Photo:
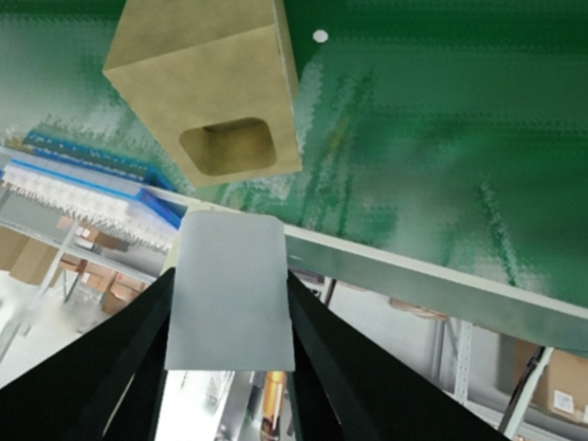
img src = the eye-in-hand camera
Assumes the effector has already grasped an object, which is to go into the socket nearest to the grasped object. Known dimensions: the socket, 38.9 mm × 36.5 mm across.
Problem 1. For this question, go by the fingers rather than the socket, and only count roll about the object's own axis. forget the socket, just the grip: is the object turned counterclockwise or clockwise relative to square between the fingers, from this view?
clockwise
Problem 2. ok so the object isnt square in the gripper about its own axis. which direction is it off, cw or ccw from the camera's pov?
cw
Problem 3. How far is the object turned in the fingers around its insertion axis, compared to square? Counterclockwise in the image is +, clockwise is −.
-8°
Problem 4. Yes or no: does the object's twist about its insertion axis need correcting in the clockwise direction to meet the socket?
No
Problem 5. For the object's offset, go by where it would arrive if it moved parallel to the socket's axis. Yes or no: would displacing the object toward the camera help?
Yes
